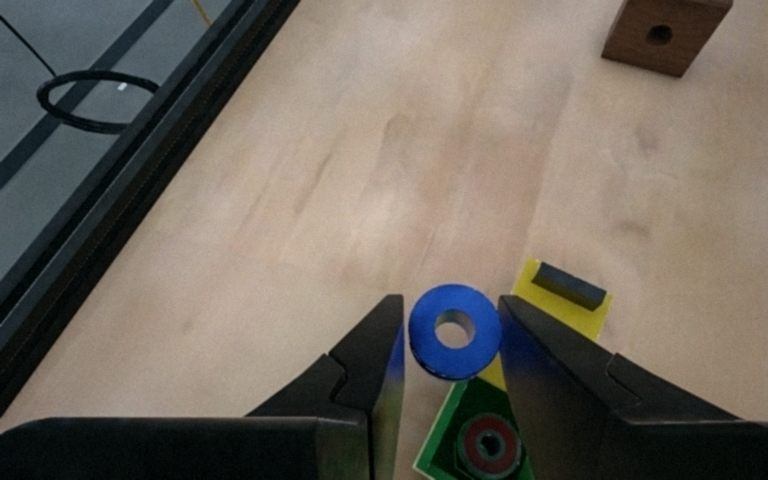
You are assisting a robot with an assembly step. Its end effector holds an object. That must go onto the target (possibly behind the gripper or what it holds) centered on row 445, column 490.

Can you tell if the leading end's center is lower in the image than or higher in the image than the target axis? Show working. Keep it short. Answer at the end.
Leading end at (450,340), target at (490,445)
Gap along the axis ≈ 44.7 mm
Pushed straight on, it lands at (437,375)
Its miss has a component of 70.2 px up in the image
Scale that way ≈ 3.34 px/mm
Offset = 70.2 / 3.34 = 21.0 mm
Answer: Higher

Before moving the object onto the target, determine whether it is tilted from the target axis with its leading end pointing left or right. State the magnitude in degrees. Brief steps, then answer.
Leading end at (450,340)
10 mm back along its center line: (453,331)
If it were straight, that would be at (454,328)
The difference has a component of 1.4 px left
At about 4.53 px/mm, that's 1.4 / 4.53 = 0.3 mm
Its back end leans asin(0.3 / 10) = 2° that way, so its leading end points right
Answer: Right, 2°

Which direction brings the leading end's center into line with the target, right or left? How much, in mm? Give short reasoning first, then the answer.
Leading end at (450,340), target at (490,445)
Gap along the axis ≈ 44.7 mm
Pushed straight on, it lands at (437,375)
Its miss has a component of 48.2 px left
Scale that way ≈ 3.15 px/mm
Offset = 48.2 / 3.15 = 15.3 mm
Answer: Right, 15.3 mm

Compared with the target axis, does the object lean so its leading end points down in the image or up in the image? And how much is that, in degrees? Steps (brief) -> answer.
Leading end at (450,340)
10 mm back along its center line: (453,331)
If it were straight, that would be at (454,328)
The difference has a component of 3.6 px down in the image
At about 4.44 px/mm, that's 3.6 / 4.44 = 0.8 mm
Its back end leans asin(0.8 / 10) = 5° that way, so its leading end points up in the image
Answer: Up, 5°
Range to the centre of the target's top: 15.6 cm
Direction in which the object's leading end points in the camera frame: [0.06, 0.38, 0.92]
